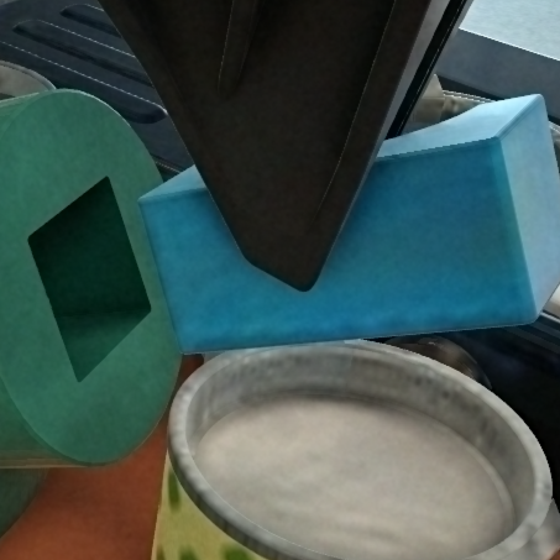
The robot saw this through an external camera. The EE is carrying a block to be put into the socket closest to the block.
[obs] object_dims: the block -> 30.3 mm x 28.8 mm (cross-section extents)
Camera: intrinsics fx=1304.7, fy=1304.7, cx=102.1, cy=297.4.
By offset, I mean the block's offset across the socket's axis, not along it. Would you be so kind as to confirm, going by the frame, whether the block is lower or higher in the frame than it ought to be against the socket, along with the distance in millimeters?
Higher, 2 mm
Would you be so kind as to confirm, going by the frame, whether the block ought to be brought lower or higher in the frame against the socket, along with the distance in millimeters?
Lower, 2 mm
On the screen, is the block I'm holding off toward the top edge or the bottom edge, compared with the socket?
top
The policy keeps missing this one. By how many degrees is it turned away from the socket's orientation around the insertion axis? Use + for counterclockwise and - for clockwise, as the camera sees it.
-5°
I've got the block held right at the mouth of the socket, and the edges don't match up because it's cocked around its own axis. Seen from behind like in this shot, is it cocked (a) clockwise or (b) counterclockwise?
a
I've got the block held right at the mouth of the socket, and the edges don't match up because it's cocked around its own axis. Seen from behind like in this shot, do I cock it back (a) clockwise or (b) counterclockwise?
b
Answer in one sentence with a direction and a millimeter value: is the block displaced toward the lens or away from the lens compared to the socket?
It is displaced 2 mm away from the lens.
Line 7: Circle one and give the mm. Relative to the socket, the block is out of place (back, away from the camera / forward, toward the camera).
Back, away from the camera, 2 mm
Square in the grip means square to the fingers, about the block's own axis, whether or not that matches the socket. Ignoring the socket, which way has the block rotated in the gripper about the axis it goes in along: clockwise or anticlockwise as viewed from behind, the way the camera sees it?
clockwise
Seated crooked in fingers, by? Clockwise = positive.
+11°
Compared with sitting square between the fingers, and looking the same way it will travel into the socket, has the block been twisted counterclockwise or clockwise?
clockwise
